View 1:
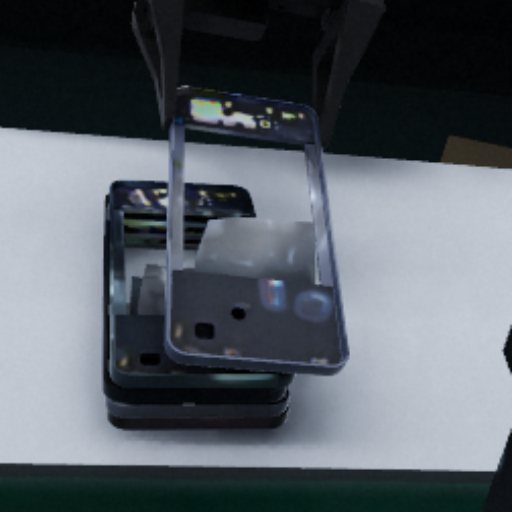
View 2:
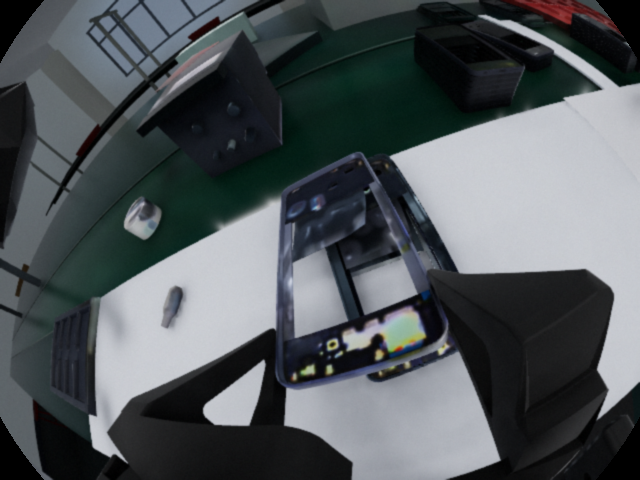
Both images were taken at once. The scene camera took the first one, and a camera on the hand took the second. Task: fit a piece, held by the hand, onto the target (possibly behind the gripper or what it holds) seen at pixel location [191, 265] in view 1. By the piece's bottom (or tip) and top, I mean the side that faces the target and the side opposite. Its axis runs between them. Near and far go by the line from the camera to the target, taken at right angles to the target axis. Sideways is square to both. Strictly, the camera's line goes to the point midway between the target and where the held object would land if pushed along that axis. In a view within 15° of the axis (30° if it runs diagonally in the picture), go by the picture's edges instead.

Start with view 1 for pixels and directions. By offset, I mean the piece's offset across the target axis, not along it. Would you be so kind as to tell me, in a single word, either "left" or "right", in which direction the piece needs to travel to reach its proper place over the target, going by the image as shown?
left
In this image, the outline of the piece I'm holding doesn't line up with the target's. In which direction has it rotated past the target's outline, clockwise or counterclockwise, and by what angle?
Clockwise, 2°.
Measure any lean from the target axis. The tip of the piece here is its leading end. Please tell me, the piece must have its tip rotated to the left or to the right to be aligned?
To the right.
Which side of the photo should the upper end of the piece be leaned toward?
The left.
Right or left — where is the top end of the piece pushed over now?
It is pushed over to the right.
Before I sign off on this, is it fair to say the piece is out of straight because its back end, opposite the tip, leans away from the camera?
No
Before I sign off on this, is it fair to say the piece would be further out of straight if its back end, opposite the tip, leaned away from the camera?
No
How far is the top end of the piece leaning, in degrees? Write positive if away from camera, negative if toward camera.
-17°
